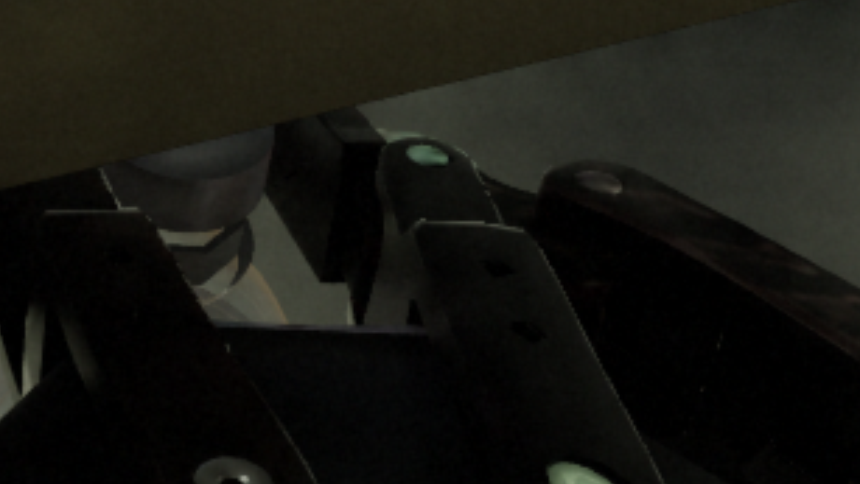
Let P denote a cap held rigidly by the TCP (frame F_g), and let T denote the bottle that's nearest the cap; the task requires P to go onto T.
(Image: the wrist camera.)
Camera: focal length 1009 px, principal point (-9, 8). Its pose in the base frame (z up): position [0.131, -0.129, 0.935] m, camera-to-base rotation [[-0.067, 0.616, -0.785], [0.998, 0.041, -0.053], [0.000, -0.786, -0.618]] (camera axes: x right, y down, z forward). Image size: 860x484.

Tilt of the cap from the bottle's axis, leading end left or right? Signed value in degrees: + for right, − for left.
1
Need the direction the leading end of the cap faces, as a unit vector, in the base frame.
[0.07, 0.00, -1.00]
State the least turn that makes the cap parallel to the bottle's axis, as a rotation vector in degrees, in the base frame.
[0, 4, 0]
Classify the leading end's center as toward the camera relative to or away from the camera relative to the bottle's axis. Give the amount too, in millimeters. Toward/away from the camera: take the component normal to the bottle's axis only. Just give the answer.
away, 5.2 mm
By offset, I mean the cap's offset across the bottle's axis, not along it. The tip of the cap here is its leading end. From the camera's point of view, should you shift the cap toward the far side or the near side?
The near side
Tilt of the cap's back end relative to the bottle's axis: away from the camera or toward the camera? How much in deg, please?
away, 4 degrees
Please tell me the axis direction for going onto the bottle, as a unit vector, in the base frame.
[0.00, 0.00, -1.00]
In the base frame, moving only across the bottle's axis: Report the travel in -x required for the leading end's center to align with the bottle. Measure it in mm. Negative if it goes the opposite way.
-5.2
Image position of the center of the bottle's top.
(173, 198)
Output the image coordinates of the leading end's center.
(176, 169)
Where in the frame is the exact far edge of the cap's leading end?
(185, 115)
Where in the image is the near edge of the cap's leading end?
(165, 232)
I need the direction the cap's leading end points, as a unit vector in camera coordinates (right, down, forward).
[0.00, 0.83, 0.56]
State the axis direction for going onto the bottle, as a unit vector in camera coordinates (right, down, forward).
[0.00, 0.79, 0.62]
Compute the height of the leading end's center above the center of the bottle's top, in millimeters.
1.0 mm
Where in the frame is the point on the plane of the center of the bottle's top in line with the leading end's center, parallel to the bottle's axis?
(175, 174)
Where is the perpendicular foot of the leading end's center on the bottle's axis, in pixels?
(174, 194)
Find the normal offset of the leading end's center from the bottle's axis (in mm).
5.2 mm
